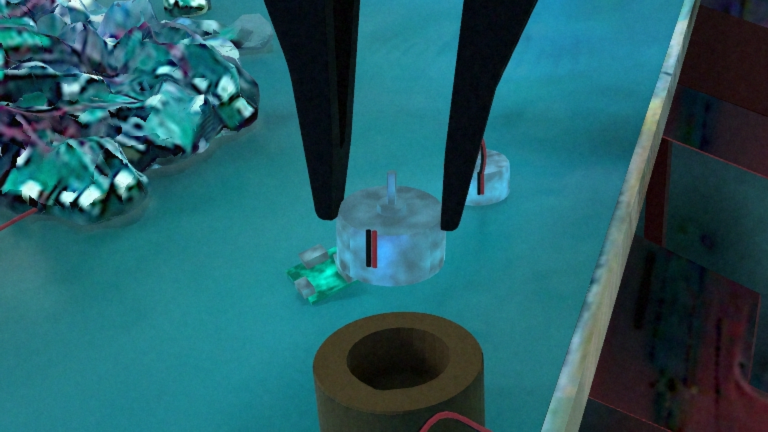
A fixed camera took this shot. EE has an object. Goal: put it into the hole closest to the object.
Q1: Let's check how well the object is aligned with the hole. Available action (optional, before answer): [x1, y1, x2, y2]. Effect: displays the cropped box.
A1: [230, 70, 580, 420]
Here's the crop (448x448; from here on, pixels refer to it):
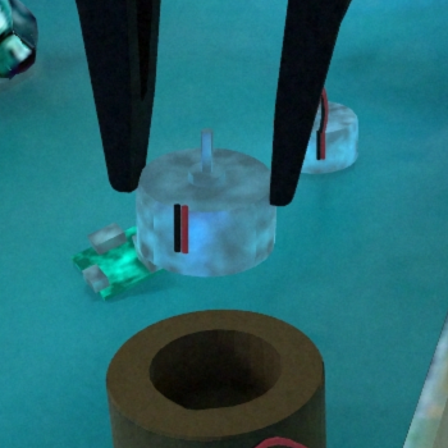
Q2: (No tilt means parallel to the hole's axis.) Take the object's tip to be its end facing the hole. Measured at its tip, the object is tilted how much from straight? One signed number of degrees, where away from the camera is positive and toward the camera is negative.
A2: +2°
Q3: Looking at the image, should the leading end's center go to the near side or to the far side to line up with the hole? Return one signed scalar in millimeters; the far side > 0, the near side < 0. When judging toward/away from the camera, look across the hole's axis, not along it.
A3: 0
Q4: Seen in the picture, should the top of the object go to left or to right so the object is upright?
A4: left
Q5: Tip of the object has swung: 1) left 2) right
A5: 1
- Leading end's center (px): [205, 238]
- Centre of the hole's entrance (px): [214, 368]
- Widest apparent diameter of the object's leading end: 138 px
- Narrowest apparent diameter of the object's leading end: 73 px
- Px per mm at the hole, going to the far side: 3.2
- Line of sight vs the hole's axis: 54 degrees
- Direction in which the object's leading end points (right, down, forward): [-0.01, 0.87, 0.49]
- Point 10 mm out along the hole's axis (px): [211, 322]
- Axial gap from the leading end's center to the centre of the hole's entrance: 28 mm
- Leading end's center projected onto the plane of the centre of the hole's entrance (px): [214, 369]
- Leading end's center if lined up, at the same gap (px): [205, 237]
